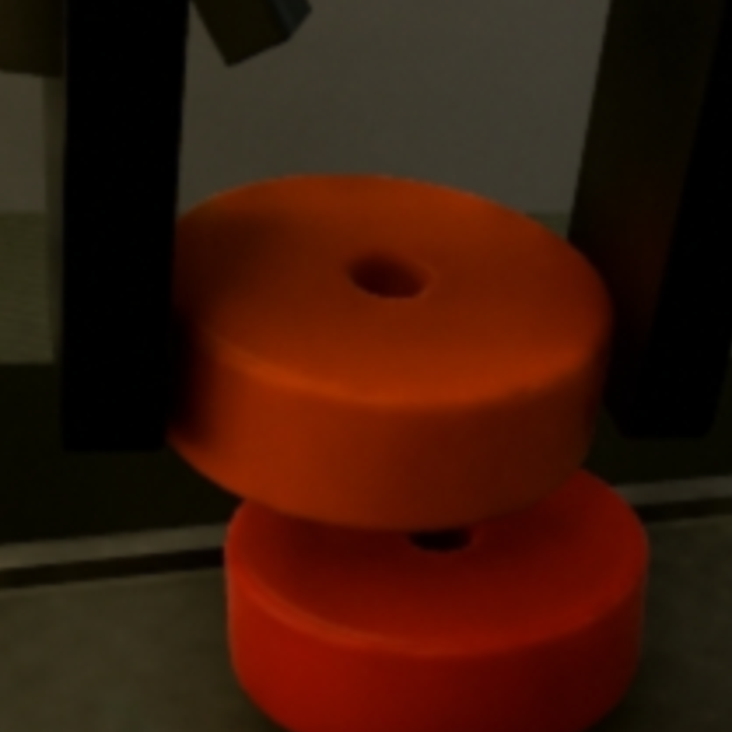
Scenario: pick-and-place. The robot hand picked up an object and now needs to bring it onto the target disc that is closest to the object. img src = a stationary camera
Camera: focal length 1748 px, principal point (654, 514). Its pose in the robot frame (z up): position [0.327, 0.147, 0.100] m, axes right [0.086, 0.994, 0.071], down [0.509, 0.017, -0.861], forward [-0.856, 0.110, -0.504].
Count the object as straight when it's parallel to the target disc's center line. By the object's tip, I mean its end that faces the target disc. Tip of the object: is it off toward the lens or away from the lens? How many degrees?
Away from the lens, 6°
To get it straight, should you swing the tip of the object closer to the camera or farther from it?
closer
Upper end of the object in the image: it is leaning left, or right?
right
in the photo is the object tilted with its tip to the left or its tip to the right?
left
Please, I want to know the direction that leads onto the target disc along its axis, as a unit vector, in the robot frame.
[0.00, 0.00, -1.00]
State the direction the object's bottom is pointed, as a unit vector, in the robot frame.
[-0.10, -0.11, -0.99]
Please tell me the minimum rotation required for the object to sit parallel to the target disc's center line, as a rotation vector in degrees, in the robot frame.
[6, -6, 0]
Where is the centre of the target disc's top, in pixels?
(440, 527)
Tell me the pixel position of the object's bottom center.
(375, 404)
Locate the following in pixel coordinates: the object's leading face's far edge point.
(380, 295)
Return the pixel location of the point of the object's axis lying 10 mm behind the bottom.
(387, 291)
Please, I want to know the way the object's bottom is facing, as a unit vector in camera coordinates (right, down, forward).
[-0.19, 0.80, 0.57]
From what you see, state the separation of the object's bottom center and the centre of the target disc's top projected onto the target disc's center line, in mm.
11.0 mm
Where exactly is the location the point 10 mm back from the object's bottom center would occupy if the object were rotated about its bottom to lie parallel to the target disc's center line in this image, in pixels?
(373, 284)
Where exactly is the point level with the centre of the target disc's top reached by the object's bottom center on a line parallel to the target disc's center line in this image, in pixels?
(376, 527)
